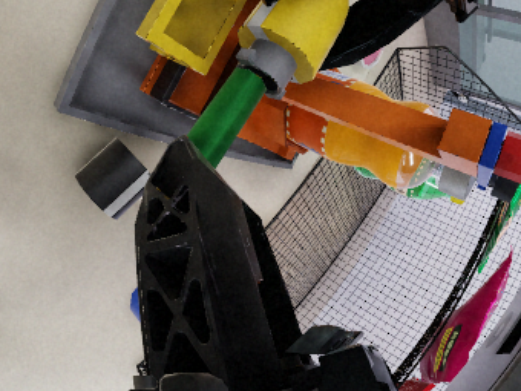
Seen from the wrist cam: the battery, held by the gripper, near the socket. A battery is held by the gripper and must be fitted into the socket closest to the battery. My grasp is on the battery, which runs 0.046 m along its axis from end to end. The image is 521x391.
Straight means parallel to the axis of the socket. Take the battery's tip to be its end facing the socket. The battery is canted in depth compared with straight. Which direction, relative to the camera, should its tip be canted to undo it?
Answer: Toward the camera
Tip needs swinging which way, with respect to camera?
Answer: Toward the camera.
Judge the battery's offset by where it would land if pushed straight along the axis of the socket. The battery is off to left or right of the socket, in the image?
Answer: Left
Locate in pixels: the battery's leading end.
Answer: [250, 80]
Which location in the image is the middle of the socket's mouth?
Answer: [258, 80]
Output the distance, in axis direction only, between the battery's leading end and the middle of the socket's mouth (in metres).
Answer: 0.0019
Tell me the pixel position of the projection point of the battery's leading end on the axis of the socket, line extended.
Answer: [255, 83]
